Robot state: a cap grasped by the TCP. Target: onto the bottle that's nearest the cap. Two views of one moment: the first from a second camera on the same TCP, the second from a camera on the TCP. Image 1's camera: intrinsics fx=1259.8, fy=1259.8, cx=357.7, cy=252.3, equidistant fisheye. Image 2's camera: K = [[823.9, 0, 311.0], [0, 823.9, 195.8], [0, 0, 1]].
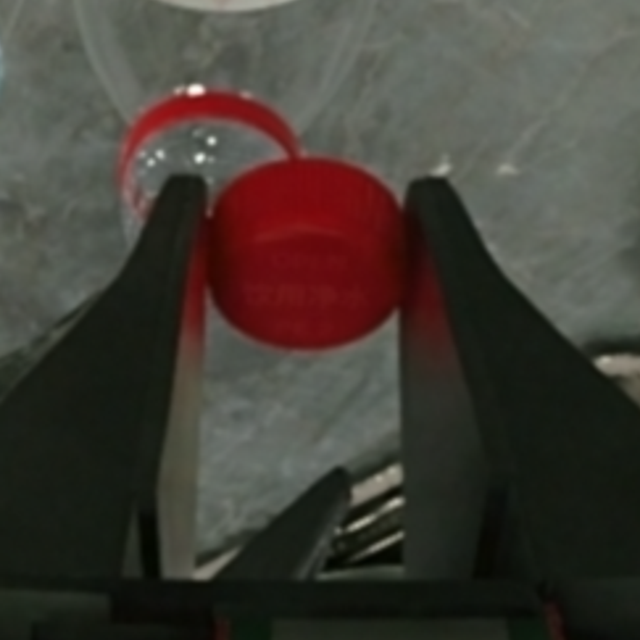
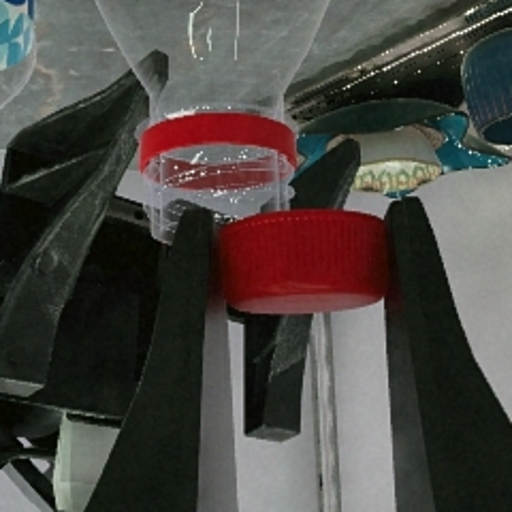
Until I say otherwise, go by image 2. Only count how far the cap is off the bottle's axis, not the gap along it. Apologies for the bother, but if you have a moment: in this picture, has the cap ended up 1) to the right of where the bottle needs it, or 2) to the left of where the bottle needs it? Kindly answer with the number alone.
1

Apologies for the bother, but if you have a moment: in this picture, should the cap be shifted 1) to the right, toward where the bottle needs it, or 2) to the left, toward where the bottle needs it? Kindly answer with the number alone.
2

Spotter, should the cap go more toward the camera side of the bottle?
No

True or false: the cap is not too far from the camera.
True

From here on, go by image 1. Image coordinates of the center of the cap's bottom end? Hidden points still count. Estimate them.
[306, 229]

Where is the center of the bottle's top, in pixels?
[207, 238]

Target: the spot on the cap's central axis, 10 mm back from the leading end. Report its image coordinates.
[306, 280]

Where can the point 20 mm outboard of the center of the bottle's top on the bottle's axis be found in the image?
[201, 342]

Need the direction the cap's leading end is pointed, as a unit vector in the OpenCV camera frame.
[-0.03, -0.72, 0.69]

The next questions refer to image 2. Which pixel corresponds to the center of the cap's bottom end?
[303, 230]

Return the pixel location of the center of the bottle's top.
[221, 233]

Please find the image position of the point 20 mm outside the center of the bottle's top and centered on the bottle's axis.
[224, 348]

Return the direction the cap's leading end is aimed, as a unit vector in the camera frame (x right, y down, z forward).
[-0.05, -0.96, 0.27]

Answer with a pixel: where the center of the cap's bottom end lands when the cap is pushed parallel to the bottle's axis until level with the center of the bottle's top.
[302, 223]

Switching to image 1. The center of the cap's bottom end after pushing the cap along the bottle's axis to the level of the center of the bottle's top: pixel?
[306, 224]

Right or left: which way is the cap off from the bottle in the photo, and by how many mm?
Right, 14.5 mm
